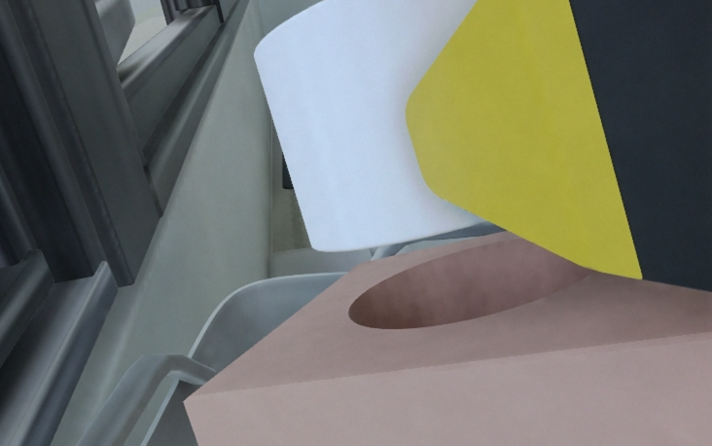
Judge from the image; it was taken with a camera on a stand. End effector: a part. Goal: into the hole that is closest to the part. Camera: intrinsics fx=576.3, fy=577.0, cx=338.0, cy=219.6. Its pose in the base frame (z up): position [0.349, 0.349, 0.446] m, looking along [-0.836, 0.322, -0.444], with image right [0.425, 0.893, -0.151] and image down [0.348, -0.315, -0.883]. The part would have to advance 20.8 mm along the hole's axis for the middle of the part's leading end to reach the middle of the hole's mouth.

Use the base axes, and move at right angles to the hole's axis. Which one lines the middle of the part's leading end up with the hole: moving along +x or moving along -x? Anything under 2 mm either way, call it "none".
-x
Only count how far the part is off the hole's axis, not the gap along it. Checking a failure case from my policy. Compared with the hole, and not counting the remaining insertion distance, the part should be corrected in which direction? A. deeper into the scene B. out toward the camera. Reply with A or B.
A
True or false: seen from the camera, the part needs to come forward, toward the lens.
False
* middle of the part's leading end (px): (453, 205)
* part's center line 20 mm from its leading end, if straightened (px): (427, 115)
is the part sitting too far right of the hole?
yes
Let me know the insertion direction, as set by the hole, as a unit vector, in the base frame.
[0.37, 0.00, -0.93]
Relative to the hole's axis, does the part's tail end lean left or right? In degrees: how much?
1° right
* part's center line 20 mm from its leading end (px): (429, 115)
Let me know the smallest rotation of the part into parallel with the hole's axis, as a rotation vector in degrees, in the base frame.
[1, 0, 0]
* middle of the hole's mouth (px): (471, 276)
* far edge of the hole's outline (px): (464, 250)
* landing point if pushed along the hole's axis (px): (480, 295)
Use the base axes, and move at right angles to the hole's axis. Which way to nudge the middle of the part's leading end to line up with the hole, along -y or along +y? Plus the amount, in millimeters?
8.4 mm +y
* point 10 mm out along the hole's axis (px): (460, 238)
